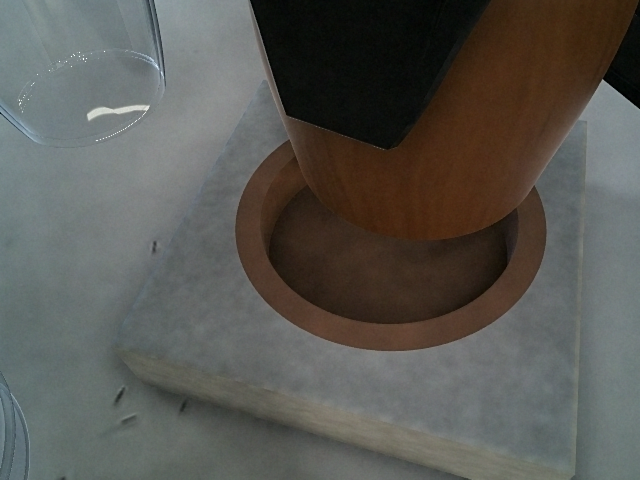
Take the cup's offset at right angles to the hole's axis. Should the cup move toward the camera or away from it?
toward
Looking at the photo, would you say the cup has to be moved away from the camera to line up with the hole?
No
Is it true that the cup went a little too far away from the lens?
Yes
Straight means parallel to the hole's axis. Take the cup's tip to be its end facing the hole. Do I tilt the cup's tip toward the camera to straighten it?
Yes.
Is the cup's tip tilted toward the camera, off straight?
No.
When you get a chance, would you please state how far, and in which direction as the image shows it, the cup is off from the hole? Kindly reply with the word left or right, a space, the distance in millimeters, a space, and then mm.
right 7.4 mm
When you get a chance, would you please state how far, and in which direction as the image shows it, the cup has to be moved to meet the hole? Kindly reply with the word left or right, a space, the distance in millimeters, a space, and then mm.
left 7.4 mm
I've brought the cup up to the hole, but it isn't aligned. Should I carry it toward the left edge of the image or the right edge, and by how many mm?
The left edge, 7.4 mm
